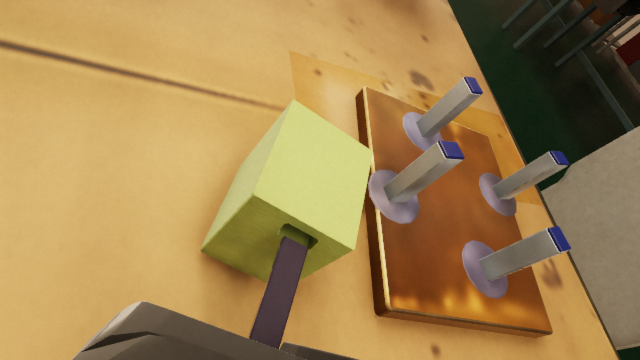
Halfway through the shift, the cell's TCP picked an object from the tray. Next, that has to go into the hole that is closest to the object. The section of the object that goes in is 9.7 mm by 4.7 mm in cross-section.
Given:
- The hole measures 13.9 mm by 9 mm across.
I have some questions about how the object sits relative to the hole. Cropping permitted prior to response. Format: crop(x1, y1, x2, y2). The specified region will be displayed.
crop(190, 150, 390, 350)
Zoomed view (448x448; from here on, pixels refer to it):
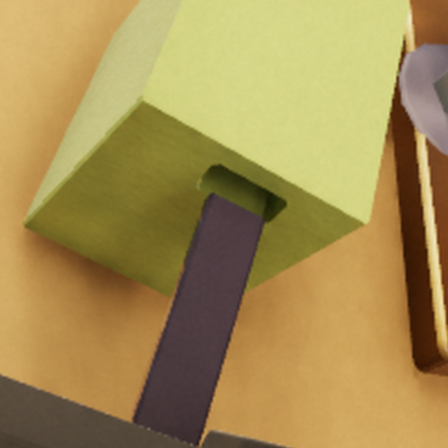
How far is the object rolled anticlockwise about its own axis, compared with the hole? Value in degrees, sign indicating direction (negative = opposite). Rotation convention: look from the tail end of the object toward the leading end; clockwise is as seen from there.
3
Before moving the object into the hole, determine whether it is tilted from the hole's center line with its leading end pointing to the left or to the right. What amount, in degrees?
1° right
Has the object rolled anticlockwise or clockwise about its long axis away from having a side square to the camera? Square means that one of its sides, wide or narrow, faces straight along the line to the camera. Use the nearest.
Clockwise
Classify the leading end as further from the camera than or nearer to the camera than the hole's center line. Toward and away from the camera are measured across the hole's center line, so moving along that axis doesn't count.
Nearer
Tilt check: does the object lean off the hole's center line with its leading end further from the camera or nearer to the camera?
Nearer
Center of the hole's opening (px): [241, 194]
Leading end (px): [235, 208]
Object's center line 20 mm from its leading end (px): [193, 339]
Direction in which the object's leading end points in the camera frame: [0.24, -0.76, 0.60]
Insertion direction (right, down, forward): [0.22, -0.74, 0.64]
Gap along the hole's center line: 3.8 mm
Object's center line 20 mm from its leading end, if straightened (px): [196, 337]
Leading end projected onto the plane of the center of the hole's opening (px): [242, 186]
